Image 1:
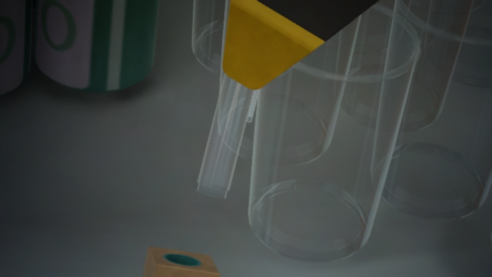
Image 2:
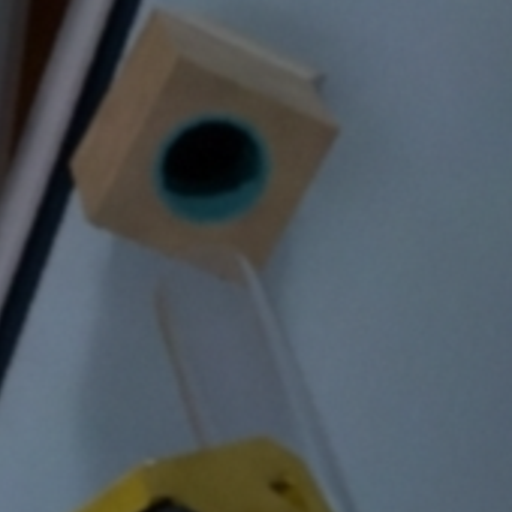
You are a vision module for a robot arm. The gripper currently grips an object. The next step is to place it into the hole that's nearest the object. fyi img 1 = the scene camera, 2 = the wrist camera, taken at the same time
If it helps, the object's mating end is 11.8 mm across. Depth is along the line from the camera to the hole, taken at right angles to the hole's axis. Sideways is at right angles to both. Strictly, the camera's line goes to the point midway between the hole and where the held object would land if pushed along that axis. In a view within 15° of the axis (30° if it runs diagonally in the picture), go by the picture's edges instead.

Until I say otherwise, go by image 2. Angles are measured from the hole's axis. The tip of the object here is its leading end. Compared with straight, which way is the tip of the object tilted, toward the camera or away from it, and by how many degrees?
Toward the camera, 4°
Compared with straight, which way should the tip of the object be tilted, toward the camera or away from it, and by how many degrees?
Away from the camera, 4°
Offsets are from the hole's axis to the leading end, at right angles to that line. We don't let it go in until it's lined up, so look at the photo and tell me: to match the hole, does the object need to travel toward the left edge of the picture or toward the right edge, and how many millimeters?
Toward the right edge, 6 mm
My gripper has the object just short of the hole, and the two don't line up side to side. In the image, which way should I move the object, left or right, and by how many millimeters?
Right, 6 mm
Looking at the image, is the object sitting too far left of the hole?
Yes
